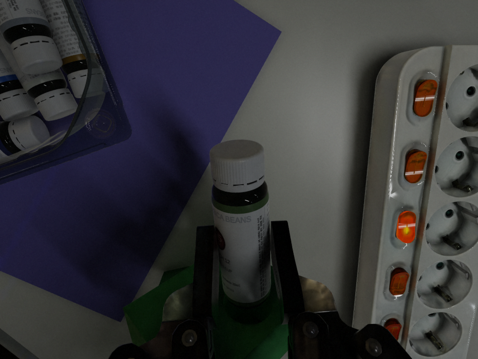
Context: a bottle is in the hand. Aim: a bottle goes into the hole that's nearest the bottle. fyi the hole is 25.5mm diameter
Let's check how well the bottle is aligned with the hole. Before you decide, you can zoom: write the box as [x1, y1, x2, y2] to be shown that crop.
[130, 110, 370, 350]
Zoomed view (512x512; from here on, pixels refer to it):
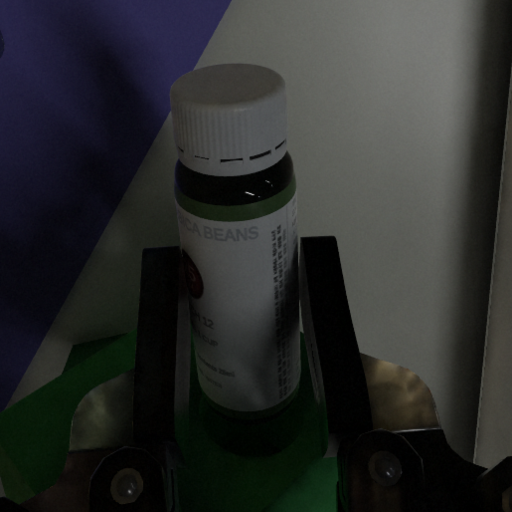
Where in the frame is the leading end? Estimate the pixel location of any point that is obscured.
(250, 389)
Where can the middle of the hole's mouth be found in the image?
(252, 408)
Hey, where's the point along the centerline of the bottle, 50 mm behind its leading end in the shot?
(237, 215)
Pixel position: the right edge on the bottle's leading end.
(298, 389)
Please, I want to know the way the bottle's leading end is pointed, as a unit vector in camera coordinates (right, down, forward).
[0.07, 0.88, 0.47]
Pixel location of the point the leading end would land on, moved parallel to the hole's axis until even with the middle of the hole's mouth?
(250, 402)
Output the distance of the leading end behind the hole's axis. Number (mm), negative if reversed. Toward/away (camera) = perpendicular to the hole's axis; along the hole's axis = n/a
2
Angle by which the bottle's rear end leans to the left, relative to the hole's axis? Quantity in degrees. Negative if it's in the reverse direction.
5
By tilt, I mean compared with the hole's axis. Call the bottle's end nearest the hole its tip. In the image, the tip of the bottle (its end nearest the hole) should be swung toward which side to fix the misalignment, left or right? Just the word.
left
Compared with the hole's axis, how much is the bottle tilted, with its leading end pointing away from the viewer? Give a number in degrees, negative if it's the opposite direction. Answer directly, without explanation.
-2
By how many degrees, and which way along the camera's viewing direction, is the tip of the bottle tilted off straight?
2° toward the camera
